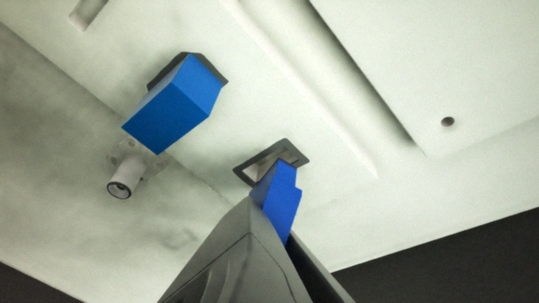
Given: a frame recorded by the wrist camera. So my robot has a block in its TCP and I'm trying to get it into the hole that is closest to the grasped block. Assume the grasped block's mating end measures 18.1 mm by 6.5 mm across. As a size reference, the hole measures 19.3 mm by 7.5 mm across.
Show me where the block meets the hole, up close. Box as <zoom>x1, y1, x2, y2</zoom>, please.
<zoom>230, 110, 350, 230</zoom>
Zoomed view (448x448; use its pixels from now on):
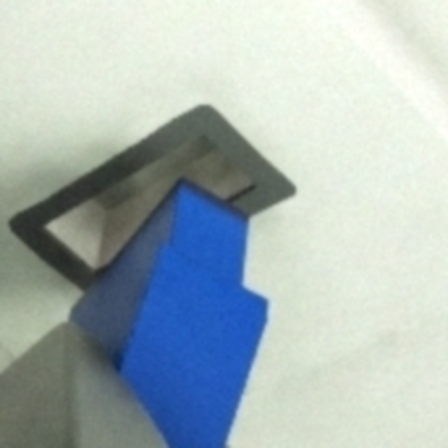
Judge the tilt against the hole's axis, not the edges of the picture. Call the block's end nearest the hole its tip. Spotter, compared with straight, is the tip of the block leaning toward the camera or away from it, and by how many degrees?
Away from the camera, 4°
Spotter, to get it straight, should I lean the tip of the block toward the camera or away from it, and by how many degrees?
Toward the camera, 4°
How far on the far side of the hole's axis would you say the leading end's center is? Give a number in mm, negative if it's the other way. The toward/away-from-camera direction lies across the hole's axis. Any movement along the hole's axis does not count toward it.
-1
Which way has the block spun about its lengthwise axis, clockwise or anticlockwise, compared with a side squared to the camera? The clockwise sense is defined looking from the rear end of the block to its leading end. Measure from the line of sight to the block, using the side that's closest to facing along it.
Clockwise
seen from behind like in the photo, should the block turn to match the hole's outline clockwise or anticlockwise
clockwise
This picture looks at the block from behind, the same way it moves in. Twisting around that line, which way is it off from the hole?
Counterclockwise.
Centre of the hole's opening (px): [145, 208]
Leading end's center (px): [156, 264]
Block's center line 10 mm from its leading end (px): [140, 350]
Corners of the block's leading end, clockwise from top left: [181, 175], [250, 214], [134, 343], [70, 309]
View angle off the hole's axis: 44°
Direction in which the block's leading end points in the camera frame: [0.13, -0.60, 0.79]
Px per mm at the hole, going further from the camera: 8.3
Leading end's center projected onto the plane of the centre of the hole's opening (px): [165, 206]
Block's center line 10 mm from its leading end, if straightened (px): [142, 356]
